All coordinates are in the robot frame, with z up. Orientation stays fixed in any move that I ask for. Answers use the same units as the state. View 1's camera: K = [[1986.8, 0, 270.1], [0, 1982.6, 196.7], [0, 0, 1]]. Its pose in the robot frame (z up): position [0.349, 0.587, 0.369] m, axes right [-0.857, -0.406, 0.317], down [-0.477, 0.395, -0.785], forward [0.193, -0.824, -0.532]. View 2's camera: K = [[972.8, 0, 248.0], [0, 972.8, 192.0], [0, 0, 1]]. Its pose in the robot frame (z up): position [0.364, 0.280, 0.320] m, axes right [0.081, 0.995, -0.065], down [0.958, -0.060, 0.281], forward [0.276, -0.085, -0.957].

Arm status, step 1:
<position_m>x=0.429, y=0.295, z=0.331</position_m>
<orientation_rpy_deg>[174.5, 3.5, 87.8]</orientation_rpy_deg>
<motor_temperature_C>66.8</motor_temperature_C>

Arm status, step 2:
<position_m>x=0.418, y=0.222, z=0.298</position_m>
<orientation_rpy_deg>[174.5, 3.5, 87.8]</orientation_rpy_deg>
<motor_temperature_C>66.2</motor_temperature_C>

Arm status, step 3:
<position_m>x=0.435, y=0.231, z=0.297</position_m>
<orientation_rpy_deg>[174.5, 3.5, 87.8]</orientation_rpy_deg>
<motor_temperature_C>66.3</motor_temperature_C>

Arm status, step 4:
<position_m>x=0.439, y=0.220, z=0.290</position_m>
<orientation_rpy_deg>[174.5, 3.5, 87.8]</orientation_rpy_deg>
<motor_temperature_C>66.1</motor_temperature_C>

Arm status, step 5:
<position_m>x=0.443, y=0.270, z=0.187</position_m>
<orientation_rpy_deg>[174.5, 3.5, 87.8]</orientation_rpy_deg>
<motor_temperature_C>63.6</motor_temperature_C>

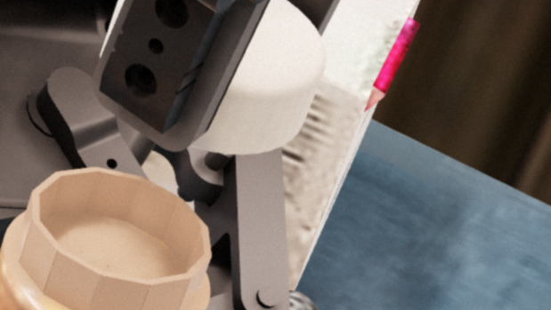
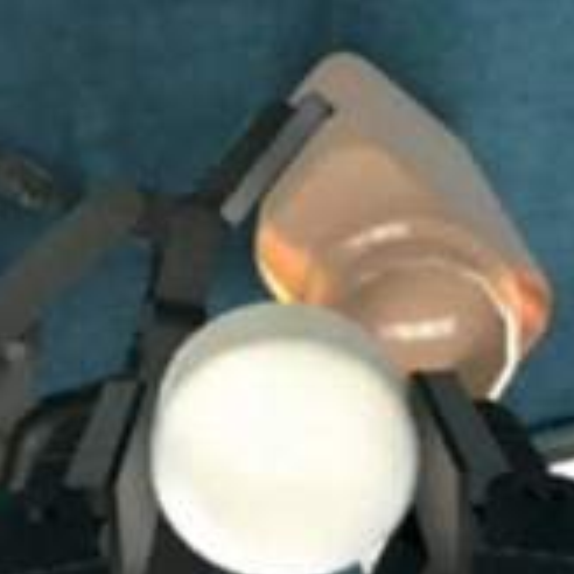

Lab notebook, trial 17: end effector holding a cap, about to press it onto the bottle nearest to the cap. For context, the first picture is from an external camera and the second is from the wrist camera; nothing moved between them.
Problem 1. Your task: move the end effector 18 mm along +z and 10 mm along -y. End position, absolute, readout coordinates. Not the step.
x=0.443, y=0.260, z=0.205
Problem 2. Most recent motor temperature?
63.6 C
